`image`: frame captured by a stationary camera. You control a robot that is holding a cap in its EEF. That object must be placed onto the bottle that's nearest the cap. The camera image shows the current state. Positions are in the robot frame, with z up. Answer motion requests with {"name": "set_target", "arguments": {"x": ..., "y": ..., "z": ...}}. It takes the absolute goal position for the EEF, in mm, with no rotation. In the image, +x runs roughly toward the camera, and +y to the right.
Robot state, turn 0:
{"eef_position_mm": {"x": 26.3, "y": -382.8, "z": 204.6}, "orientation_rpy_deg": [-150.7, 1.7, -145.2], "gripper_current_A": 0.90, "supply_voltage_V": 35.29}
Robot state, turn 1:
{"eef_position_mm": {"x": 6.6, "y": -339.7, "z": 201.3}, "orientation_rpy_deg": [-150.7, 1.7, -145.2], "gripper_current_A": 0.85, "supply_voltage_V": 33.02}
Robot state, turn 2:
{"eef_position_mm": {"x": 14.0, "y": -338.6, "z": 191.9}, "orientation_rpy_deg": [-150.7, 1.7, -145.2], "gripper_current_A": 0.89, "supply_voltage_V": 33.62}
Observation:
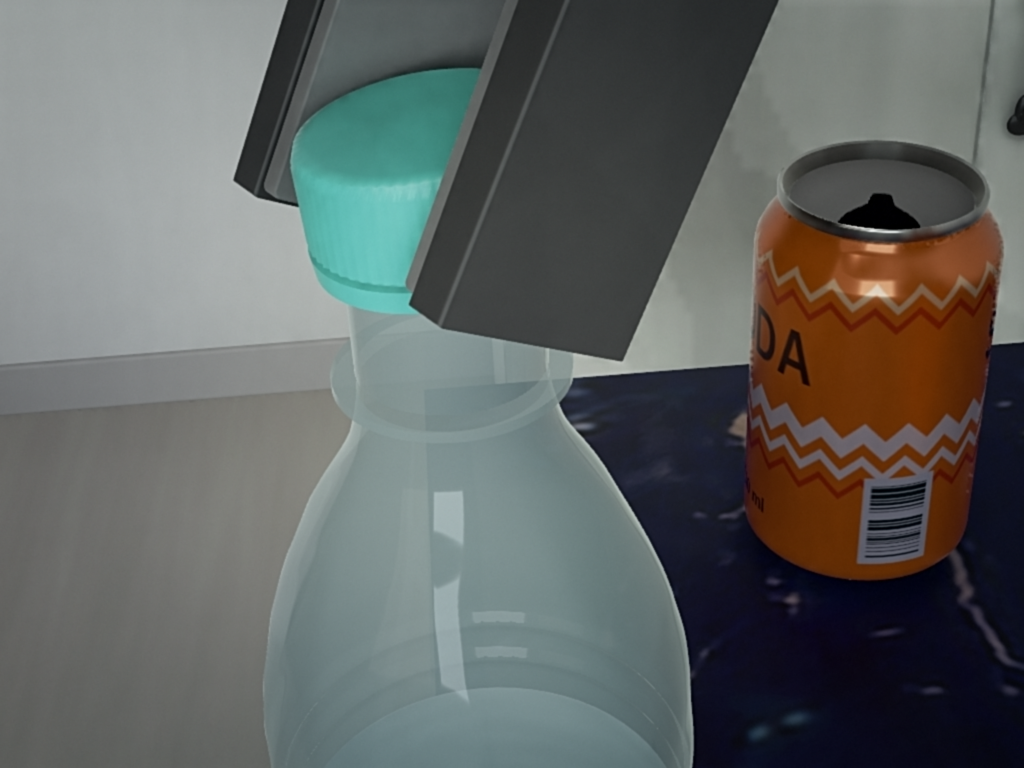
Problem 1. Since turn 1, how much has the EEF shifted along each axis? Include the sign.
{"x": 7.4, "y": 1.1, "z": -9.4}
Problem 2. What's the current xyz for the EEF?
{"x": 14.0, "y": -338.6, "z": 191.9}
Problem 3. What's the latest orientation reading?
[-150.7, 1.7, -145.2]
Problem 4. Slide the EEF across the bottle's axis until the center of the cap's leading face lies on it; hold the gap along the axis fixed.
{"name": "set_target", "arguments": {"x": 14.8, "y": -338.8, "z": 191.9}}
